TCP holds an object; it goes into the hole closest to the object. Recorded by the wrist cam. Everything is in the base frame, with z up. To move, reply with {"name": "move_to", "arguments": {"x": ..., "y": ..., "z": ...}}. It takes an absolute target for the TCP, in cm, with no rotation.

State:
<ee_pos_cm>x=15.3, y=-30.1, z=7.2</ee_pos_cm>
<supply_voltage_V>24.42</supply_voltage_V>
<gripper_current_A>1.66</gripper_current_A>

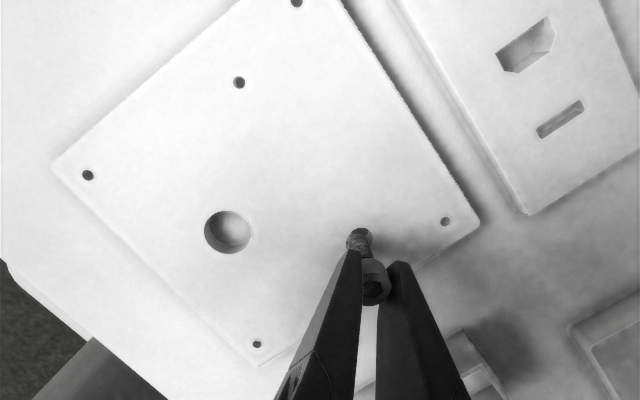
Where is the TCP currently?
x=15.3, y=-30.1, z=7.2

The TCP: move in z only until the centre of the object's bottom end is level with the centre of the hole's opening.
{"name": "move_to", "arguments": {"x": 15.3, "y": -30.1, "z": 7.0}}
